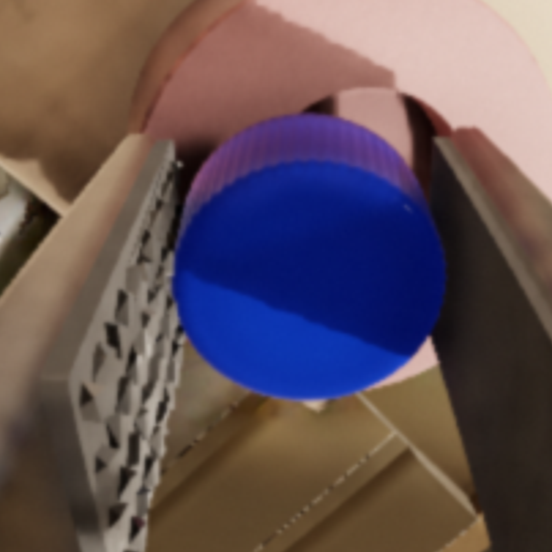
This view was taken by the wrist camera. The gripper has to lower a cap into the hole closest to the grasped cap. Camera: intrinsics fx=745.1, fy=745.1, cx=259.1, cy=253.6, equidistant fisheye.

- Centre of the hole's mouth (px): (364, 201)
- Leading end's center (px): (305, 229)
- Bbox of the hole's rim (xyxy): [250, 87, 468, 303]
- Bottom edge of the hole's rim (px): (358, 303)
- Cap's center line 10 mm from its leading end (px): (307, 267)
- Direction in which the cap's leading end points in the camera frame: [0.03, -0.47, 0.88]
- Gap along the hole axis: 6.3 mm
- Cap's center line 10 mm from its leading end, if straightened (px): (324, 261)
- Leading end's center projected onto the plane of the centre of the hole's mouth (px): (294, 212)
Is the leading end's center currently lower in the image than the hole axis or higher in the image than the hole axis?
Lower
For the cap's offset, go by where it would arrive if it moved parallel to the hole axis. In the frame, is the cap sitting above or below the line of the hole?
Below
